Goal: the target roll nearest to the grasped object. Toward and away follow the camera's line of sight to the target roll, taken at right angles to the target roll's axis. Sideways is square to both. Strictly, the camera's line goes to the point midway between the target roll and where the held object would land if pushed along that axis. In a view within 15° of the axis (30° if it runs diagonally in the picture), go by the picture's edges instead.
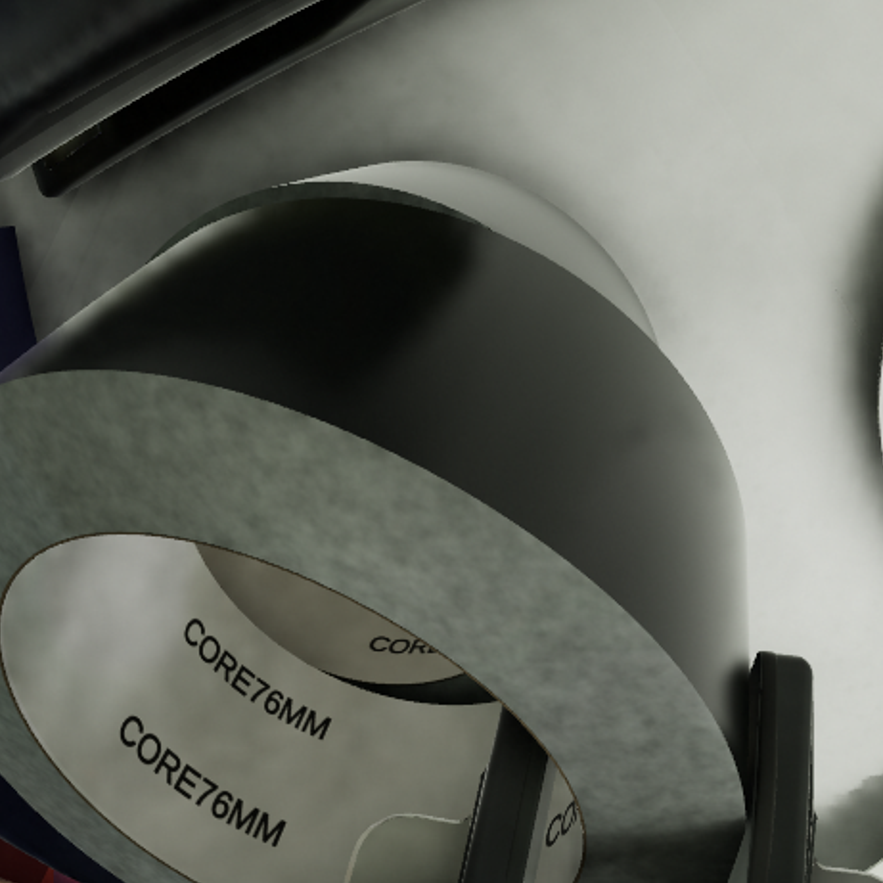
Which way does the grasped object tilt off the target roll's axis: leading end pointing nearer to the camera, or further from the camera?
Nearer
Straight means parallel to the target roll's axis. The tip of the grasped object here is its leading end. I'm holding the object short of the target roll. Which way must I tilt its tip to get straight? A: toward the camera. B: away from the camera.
B
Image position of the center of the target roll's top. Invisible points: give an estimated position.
(346, 500)
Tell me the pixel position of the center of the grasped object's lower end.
(387, 540)
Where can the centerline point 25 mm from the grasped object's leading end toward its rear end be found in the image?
(334, 646)
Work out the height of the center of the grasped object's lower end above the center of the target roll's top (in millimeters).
10.8
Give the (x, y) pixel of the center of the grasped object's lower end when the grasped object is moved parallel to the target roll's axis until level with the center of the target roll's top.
(406, 512)
